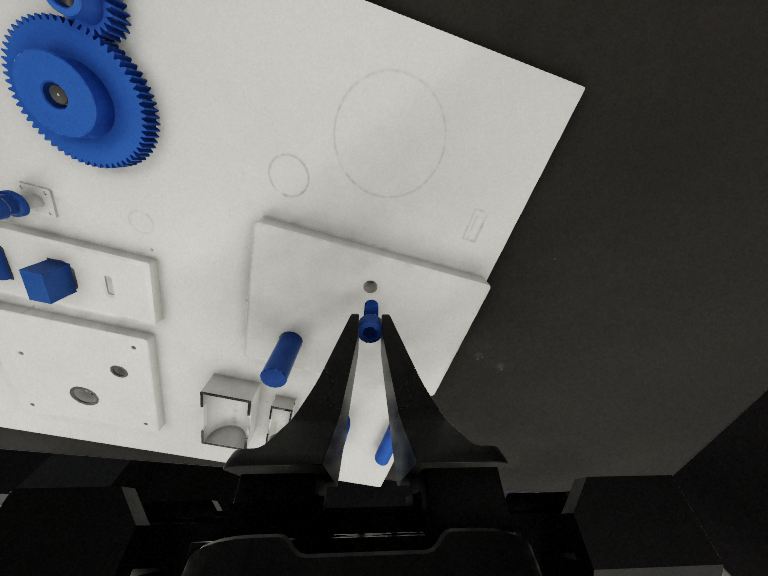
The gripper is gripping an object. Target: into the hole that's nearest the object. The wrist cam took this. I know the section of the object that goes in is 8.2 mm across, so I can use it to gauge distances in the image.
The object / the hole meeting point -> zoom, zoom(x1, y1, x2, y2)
zoom(330, 260, 430, 360)
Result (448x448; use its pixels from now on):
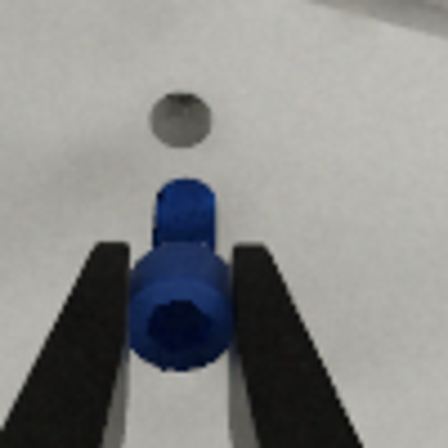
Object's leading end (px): x=186, y=202
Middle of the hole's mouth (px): x=180, y=121
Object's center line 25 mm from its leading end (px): x=179, y=308
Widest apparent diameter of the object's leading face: 62 px
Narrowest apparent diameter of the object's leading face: 54 px
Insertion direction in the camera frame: [0.00, -0.46, 0.89]
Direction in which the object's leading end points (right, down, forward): [-0.01, -0.43, 0.90]
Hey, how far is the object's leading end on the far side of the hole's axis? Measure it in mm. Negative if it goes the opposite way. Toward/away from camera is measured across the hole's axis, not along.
2.5
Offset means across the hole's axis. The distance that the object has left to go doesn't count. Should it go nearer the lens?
Yes
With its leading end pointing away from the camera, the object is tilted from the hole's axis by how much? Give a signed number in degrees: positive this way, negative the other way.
2
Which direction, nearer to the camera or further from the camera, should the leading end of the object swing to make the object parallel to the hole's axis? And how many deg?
Nearer, 2°
